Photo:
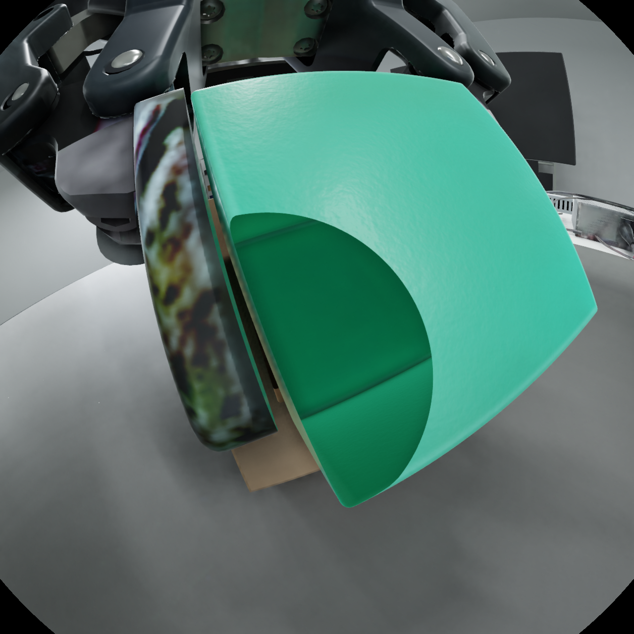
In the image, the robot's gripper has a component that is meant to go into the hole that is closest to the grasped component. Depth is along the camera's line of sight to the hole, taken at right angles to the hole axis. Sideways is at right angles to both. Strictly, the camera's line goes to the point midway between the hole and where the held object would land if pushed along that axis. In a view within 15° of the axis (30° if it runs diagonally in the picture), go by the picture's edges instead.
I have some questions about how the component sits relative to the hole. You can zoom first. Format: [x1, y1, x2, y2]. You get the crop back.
[100, 110, 450, 460]
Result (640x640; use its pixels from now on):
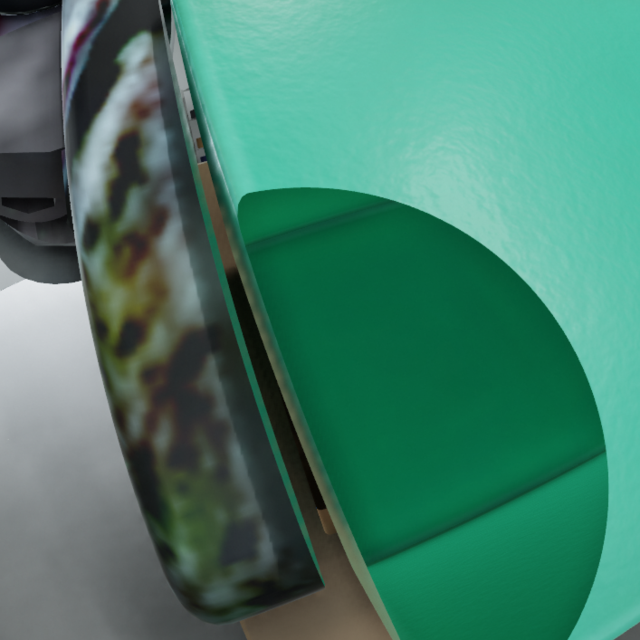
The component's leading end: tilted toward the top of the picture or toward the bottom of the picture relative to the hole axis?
Down
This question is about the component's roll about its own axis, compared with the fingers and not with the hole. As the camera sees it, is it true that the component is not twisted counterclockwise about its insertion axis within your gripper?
No
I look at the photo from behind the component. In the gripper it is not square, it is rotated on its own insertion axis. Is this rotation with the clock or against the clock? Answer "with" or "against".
against
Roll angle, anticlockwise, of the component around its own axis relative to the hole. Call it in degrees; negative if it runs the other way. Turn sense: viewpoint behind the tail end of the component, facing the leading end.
4
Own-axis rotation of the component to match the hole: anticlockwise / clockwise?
Clockwise
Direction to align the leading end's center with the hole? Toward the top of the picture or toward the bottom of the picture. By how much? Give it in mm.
2.0 mm up
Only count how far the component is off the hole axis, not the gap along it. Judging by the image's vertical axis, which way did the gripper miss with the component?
Down
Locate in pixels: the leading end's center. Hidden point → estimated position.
(445, 344)
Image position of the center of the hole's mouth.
(430, 332)
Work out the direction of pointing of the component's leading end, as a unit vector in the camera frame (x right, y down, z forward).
[-0.17, 0.21, 0.96]
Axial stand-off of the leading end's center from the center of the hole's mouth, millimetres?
4.3 mm
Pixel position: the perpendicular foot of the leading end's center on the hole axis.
(441, 324)
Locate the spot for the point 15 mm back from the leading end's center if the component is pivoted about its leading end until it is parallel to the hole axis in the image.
(503, 313)
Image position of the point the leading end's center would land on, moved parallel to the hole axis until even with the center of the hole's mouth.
(434, 350)
